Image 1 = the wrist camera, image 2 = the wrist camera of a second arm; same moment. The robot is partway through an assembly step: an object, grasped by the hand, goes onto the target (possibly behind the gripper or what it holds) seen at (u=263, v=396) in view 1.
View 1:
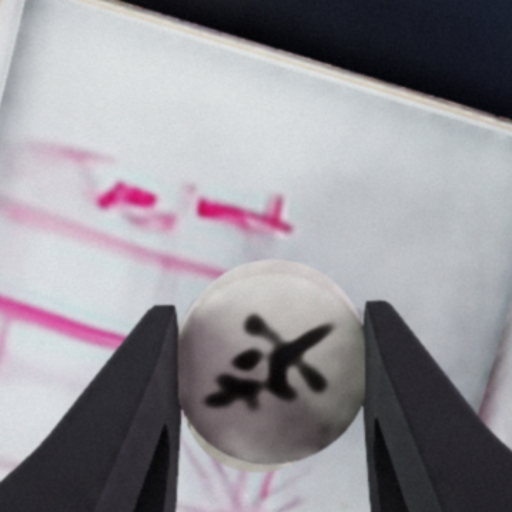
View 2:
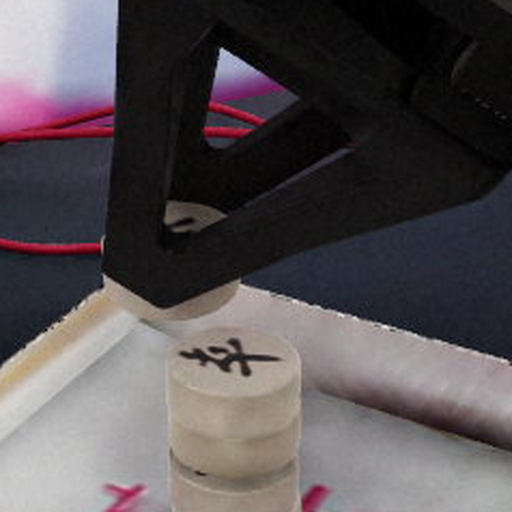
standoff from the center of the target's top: 0.0152 m

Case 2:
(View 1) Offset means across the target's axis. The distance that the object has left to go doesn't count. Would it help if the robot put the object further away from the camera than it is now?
Yes

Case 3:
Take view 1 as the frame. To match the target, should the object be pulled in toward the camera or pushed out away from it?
Pushed out
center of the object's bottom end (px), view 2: (172, 282)
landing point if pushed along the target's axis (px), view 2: (171, 349)
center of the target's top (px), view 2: (233, 358)
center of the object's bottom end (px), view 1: (273, 348)
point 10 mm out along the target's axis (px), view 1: (270, 419)
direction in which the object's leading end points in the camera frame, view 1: [-0.07, -0.07, 1.00]
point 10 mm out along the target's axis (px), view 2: (235, 313)
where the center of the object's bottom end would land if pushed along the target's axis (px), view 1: (263, 321)

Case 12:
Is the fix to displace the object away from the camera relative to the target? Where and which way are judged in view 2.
No

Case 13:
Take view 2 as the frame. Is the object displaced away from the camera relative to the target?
Yes
